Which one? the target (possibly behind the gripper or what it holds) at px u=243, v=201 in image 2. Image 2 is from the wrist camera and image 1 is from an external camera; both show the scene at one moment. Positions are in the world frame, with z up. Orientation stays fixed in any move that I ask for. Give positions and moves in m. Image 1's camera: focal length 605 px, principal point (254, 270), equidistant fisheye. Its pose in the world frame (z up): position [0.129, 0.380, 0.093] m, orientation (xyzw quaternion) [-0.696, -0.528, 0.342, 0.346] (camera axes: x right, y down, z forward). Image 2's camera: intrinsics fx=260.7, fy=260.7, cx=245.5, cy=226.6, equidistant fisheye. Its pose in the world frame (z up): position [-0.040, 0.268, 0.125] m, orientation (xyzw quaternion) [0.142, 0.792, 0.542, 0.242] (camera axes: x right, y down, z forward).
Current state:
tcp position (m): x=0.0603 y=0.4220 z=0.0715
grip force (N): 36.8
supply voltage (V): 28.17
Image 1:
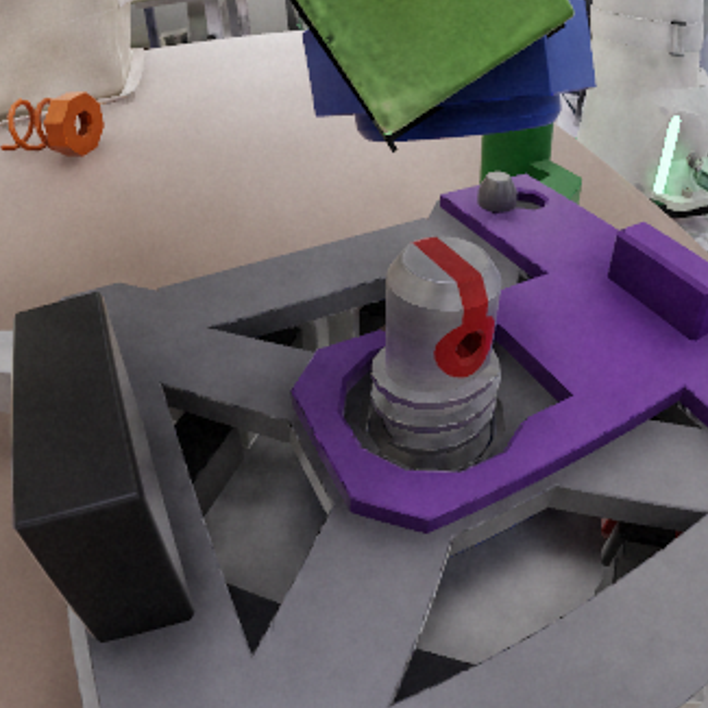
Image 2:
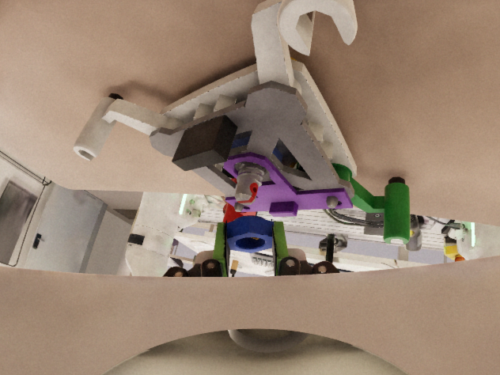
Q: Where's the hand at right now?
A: x=0.0603 y=0.4220 z=0.0715
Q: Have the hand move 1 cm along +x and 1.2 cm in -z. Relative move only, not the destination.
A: x=0.0100 y=0.0000 z=-0.0120
